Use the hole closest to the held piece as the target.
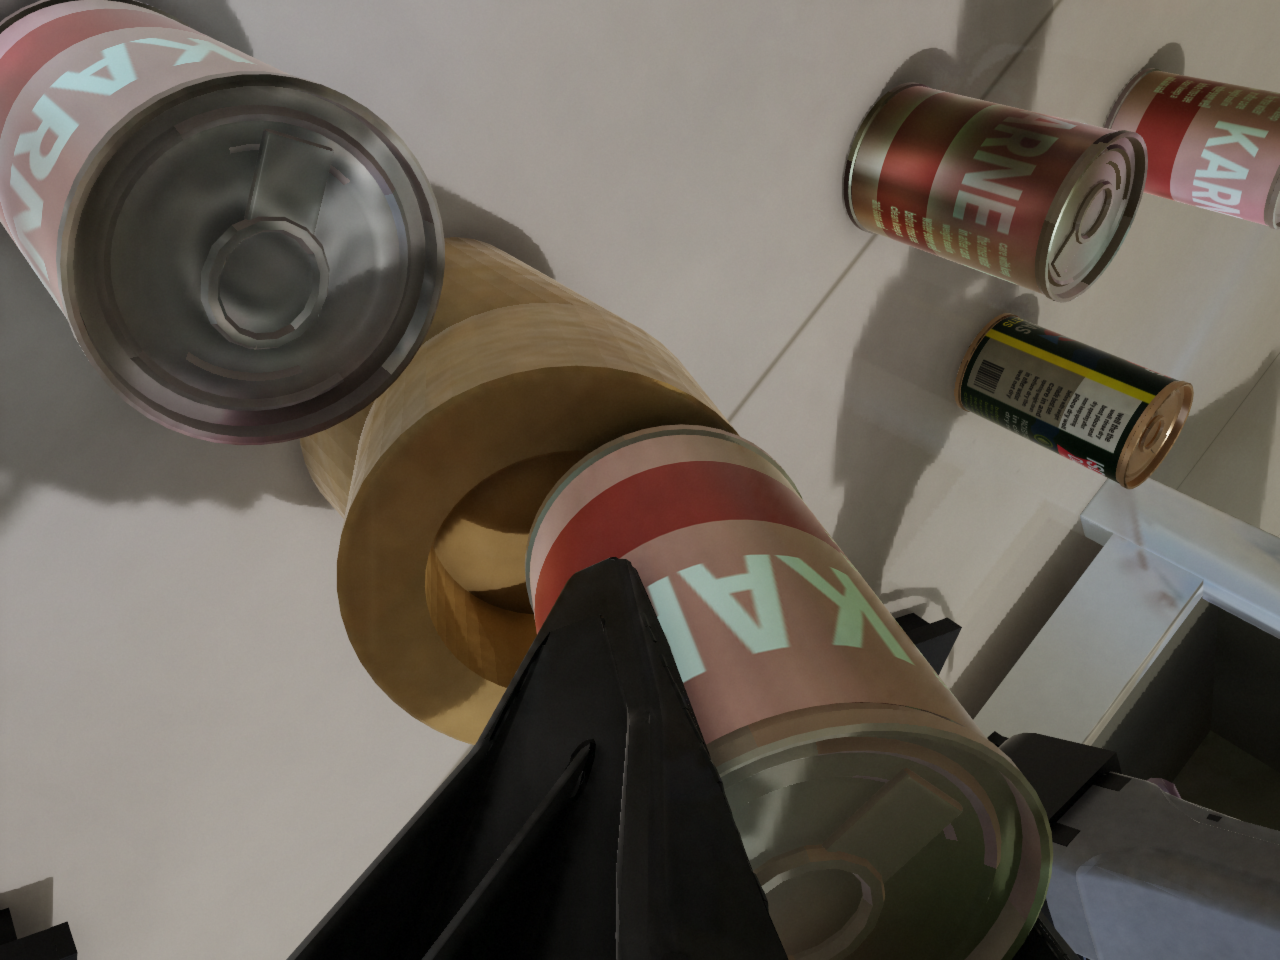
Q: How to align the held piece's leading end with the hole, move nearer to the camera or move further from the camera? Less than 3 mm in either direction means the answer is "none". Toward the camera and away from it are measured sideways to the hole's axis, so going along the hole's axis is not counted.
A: Further
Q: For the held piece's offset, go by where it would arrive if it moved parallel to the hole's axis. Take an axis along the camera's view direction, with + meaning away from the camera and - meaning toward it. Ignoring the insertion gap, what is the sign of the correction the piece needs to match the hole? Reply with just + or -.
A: +
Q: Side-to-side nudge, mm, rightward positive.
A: -19.4 mm
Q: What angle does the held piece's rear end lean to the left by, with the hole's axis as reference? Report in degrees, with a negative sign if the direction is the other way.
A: 1
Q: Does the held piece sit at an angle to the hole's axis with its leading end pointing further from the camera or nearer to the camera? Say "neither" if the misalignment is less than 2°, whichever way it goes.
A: neither
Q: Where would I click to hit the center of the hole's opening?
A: (569, 580)
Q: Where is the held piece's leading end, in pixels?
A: (669, 558)
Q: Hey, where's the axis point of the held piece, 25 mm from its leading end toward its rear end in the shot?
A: (700, 633)
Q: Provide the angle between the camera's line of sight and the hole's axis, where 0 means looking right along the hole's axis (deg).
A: 32°
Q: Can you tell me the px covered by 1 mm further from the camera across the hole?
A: 4.3
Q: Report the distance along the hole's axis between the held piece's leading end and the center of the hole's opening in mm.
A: 11.0 mm
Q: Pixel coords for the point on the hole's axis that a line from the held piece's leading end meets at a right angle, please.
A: (576, 610)
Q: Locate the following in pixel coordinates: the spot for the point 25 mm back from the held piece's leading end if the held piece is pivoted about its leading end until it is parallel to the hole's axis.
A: (704, 633)
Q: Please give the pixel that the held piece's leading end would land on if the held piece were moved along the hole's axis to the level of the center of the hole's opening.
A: (656, 531)
